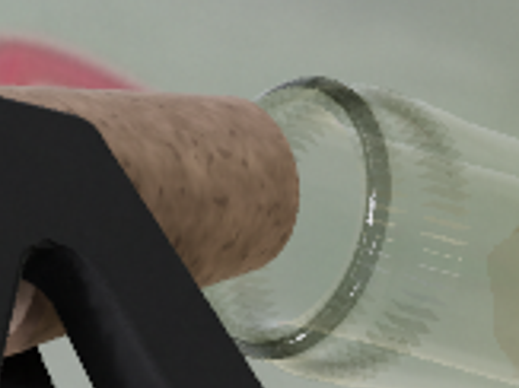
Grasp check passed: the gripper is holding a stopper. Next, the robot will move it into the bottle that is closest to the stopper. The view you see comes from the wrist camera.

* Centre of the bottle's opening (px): [273, 213]
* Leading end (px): [235, 183]
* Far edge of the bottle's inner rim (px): [205, 194]
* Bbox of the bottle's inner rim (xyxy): [201, 100, 354, 326]
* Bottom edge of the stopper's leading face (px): [228, 270]
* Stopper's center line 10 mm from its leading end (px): [160, 194]
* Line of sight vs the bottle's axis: 51°
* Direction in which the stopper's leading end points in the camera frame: [0.80, -0.08, 0.60]
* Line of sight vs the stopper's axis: 43°
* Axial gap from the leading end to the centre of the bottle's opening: 5 mm
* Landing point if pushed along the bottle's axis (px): [277, 194]
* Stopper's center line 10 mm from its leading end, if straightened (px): [150, 160]
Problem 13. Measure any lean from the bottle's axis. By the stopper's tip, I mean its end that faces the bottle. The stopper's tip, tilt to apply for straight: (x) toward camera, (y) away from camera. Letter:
x
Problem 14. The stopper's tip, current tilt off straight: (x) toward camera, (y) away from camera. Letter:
y
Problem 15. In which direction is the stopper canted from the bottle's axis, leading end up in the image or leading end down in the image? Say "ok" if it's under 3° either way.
Up
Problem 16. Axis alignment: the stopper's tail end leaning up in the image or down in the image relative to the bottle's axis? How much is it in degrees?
Down, 16°
